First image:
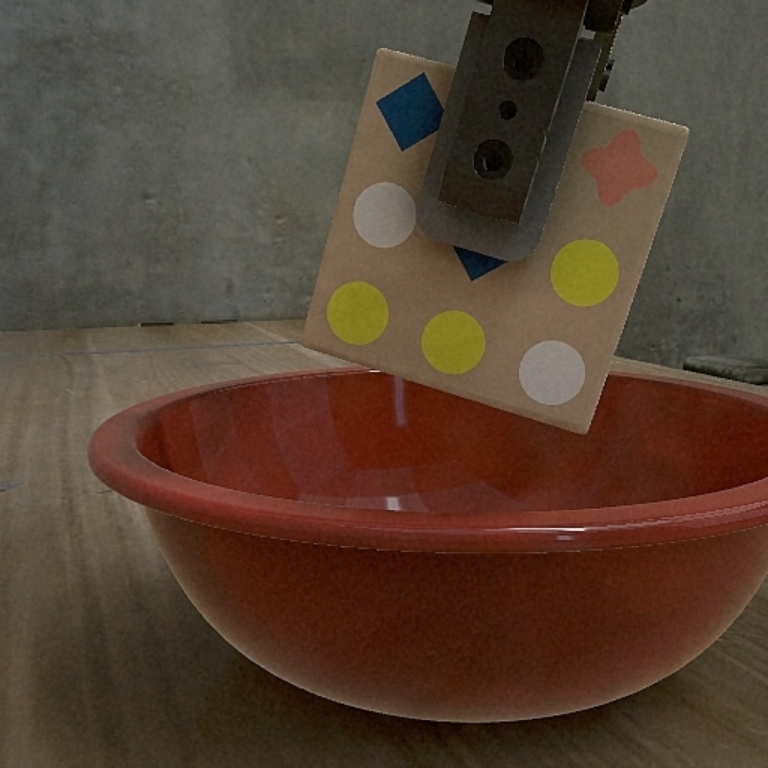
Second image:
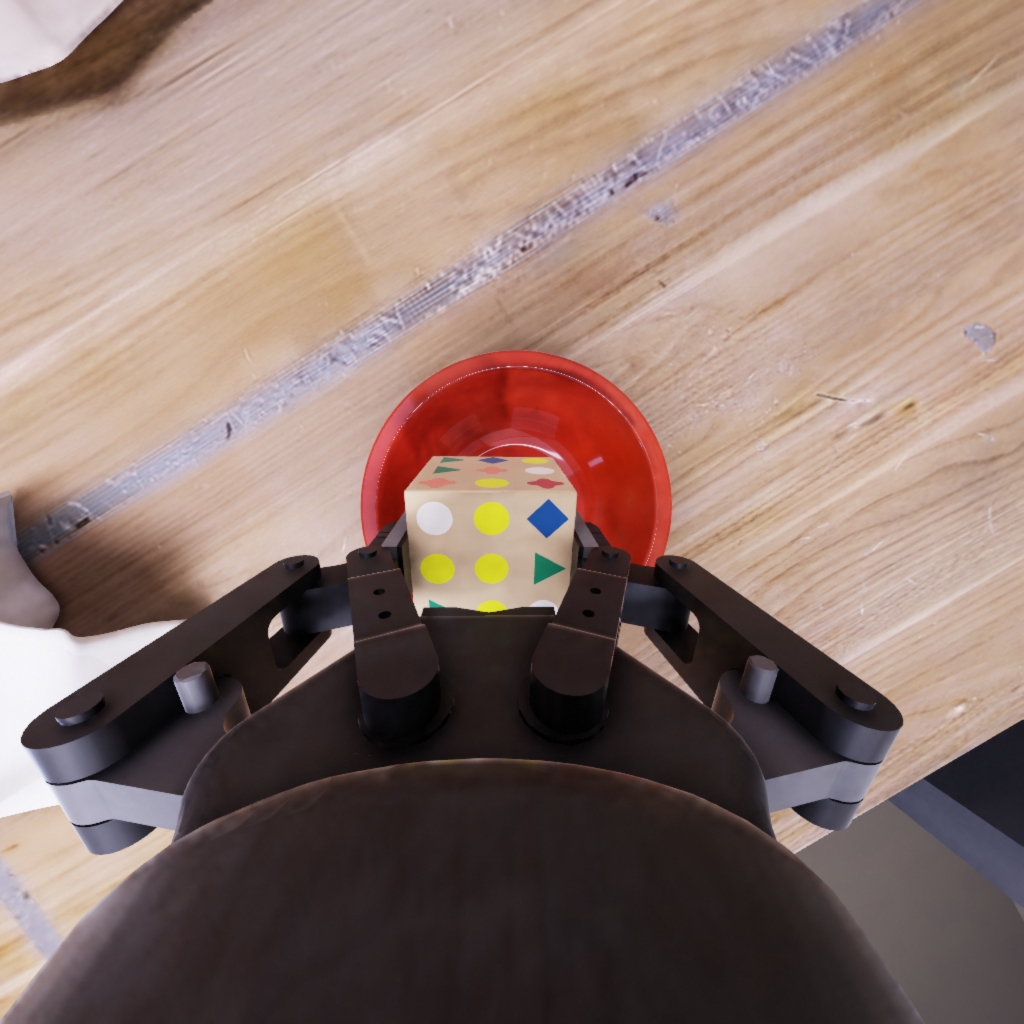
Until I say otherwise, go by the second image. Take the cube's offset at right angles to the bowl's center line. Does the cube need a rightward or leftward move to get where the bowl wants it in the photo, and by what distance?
Rightward, 13.1 mm
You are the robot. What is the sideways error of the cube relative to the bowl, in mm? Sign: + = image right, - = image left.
-13.1 mm
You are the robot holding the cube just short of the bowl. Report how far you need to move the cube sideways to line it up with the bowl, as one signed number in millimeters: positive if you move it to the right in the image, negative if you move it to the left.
+13.1 mm
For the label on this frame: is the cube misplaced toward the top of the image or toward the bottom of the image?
Bottom
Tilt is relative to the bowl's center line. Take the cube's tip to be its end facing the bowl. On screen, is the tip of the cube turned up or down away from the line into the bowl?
up
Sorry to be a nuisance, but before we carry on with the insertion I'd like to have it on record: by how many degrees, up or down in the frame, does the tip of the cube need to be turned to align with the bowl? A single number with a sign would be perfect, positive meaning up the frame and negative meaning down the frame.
-16°
